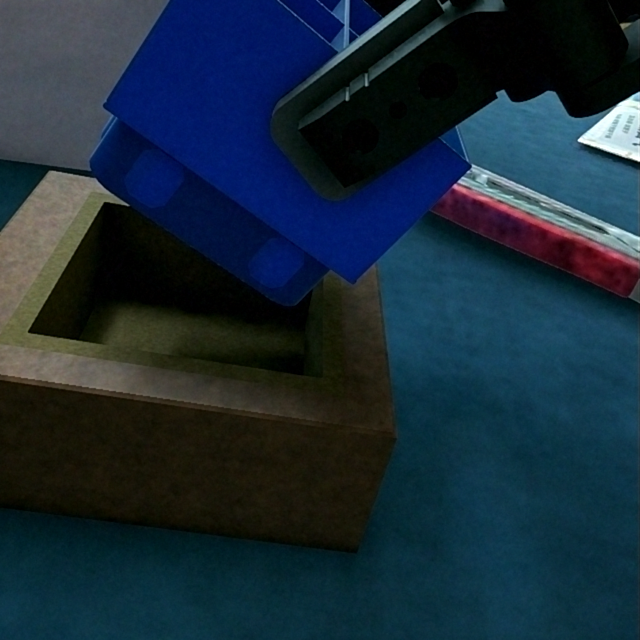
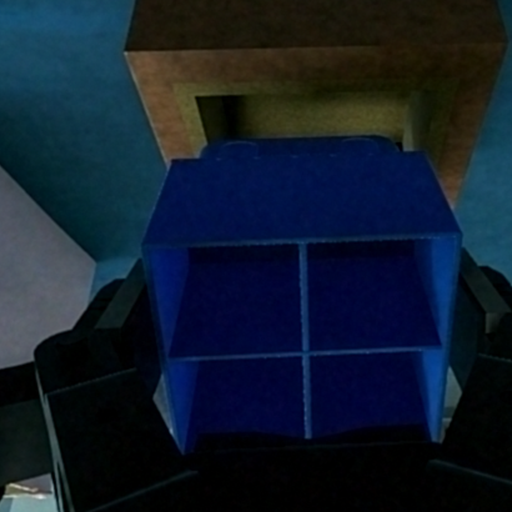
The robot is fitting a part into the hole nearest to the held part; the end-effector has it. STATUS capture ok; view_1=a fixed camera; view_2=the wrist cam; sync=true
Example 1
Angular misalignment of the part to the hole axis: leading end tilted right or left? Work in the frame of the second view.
Left

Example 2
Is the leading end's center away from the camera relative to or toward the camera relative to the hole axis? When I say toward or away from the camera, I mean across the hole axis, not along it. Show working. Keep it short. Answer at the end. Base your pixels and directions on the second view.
The second view: leading end at (301, 224), hole at (318, 162)
The first view: leading end at (215, 192), hole at (199, 278)
Let g be the gap along the axis, d the offset away from the second view's camera, and s the offset to the right in the second view
s ≈ -5.5 mm
In the second view it looks 18.5 mm out along the axis: 0.82 g + 0.57 d + 0.01 s = 18.5
In the first view it looks 1.5 mm across the axis (right is positive): -0.99 d - 0.1 s = 1.5
Solving: g = 23.3 mm, d = -1.0 mm
So: Toward

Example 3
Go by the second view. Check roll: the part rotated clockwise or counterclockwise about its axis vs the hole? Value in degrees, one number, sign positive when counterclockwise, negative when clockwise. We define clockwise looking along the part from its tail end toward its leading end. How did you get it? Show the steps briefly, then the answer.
Across its leading end, its midline runs from (203, 228) to (397, 221)
Matched to the hole, that would run from (203, 229) to (397, 219)
So it's rolled about 1° clockwise
So: -1

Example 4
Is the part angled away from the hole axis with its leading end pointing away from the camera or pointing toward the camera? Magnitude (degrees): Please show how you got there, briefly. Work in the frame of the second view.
If it were straight, the part would be seen about 61° from end-on
It's seen about 33° from end-on
Its tail end leans 61 - 33 = 28° toward the camera, so its leading end points away from the camera
So: Away, 28°
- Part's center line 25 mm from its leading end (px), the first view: (273, 119)
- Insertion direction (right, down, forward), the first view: [-0.19, 0.80, 0.56]
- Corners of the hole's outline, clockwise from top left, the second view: (194, 95), (438, 89), (411, 212), (227, 217)
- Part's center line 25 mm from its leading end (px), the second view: (303, 276)
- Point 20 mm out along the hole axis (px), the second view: (319, 216)
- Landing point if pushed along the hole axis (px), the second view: (300, 161)
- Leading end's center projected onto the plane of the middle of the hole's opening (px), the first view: (206, 268)

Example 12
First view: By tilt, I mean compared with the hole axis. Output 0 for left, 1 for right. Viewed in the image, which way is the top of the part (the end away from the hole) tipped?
1

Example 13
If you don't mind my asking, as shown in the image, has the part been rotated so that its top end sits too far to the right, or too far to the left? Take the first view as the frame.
Its top end sits 28° too far to the right.
